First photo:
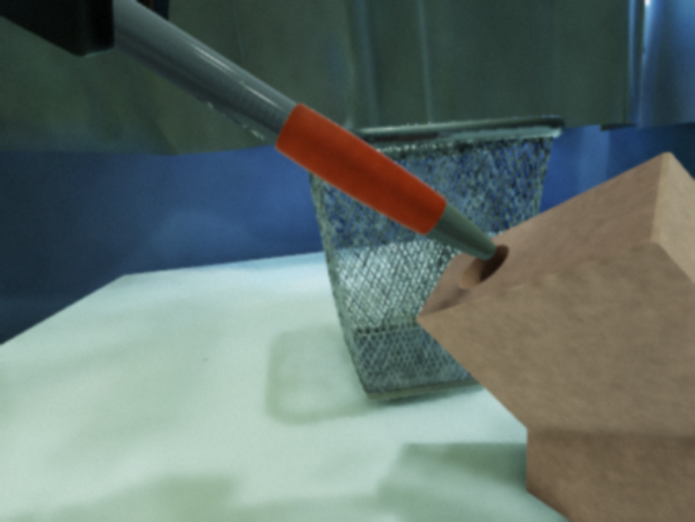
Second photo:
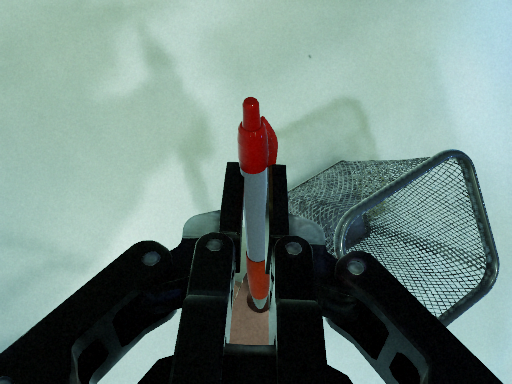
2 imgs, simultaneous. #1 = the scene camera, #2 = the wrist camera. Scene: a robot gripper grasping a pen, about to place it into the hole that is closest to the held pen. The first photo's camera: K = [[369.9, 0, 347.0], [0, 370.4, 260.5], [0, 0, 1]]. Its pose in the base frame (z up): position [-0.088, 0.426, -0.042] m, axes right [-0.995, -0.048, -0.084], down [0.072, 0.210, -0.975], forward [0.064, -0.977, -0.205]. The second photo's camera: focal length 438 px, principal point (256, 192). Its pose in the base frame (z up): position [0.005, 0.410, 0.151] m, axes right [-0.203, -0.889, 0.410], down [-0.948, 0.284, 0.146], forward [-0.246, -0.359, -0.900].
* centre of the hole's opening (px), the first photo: (482, 266)
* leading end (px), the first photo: (490, 252)
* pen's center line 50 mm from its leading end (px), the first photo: (309, 139)
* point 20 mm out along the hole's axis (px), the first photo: (426, 209)
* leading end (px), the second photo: (260, 305)
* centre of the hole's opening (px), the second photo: (259, 299)
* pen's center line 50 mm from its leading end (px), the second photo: (258, 258)
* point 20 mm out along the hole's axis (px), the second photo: (266, 288)
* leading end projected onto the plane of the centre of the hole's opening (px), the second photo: (259, 306)
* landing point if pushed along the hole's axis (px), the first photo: (495, 258)

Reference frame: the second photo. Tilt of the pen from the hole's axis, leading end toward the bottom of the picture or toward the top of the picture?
down

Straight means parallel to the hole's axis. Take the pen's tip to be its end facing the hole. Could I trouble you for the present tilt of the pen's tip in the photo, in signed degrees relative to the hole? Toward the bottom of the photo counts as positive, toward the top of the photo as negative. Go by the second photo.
+9°

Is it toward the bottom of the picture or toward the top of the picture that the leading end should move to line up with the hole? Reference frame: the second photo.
up

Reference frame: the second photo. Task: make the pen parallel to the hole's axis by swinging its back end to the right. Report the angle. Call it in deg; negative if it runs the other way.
12

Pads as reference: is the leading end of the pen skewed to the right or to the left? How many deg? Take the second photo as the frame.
right, 4°
